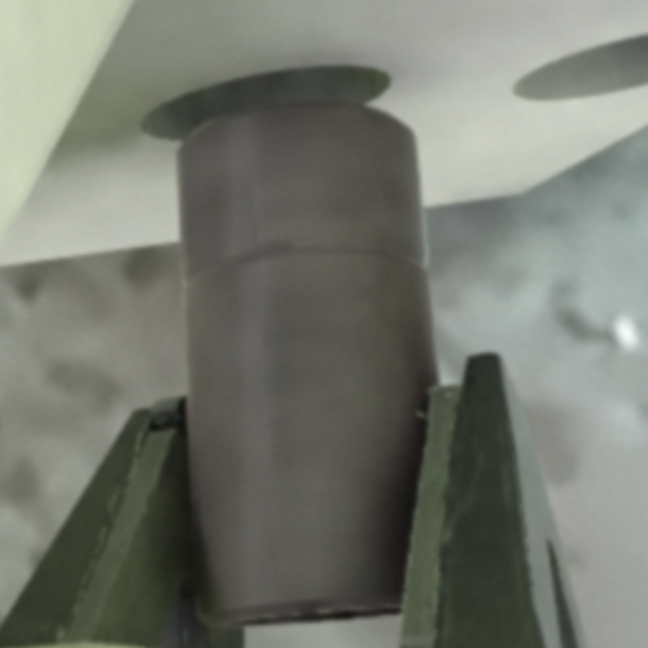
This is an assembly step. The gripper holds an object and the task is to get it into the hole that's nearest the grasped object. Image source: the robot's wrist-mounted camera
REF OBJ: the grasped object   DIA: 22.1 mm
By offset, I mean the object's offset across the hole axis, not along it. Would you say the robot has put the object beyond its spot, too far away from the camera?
No

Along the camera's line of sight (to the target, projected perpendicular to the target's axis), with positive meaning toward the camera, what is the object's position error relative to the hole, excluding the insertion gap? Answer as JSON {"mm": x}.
{"mm": 2.3}

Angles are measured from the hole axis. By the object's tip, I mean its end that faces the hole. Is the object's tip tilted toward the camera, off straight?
No.

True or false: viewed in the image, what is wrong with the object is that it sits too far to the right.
True

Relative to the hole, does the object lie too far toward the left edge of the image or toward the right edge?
It lies too far toward the right edge.

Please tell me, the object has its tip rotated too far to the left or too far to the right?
Too far to the right.
